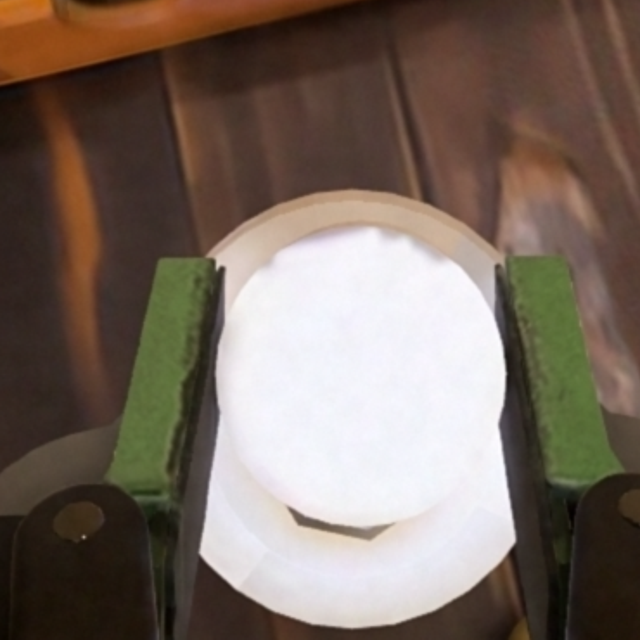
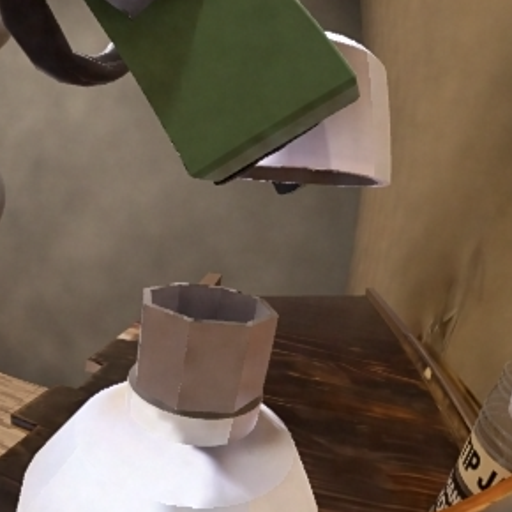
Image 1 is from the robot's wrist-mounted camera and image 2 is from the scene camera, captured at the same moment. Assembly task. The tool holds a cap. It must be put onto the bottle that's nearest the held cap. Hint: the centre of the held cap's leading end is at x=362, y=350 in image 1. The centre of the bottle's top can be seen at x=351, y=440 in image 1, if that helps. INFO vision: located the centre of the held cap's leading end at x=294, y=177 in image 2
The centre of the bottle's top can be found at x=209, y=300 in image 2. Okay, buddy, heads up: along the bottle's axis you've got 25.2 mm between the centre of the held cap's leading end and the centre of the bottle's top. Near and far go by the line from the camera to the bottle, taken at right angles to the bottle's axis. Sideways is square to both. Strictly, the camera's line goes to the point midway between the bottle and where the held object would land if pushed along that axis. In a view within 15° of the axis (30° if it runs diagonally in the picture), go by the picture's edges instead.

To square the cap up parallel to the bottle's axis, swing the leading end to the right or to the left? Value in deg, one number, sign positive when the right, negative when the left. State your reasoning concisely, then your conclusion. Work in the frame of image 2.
Leading end at x=294, y=177
10 mm back along its center line: x=293, y=119
If it were straight, that would be at x=297, y=118
The difference has a component of 3.8 px to the left
At about 5.81 px/mm, that's 3.8 / 5.81 = 0.7 mm
Its rear end leans asin(0.7 / 10) = 4° that way, so its leading end points to the right
So: -4
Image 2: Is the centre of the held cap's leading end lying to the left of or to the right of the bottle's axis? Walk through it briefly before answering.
Leading end at x=294, y=177, bottle at x=209, y=300
Gap along the axis ≈ 25.2 mm
Pushed straight on, it lands at x=274, y=320
Its miss has a component of 67.9 px to the right
Scale that way ≈ 5.28 px/mm
Offset = 67.9 / 5.28 = 12.9 mm
So: right
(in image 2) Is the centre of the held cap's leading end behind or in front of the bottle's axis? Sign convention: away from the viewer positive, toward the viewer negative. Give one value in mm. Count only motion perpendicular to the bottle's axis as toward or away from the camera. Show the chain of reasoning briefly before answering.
Leading end at x=294, y=177, bottle at x=209, y=300
Gap along the axis ≈ 25.2 mm
Pushed straight on, it lands at x=274, y=320
Its miss has a component of 8.9 px toward the viewer
Scale that way ≈ 1.52 px/mm
Offset = 8.9 / 1.52 = 5.9 mm
So: -5.9
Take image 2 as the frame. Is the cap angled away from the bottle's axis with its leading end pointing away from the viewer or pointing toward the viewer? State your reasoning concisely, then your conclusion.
If it were straight, the cap would be seen about 93° from end-on
It's seen about 95° from end-on
Its rear end leans 95 - 93 = 2° away from the viewer, so its leading end points toward the viewer
So: toward
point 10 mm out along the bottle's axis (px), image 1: x=350, y=450
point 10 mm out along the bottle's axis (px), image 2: x=215, y=250
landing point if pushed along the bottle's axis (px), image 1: x=362, y=340
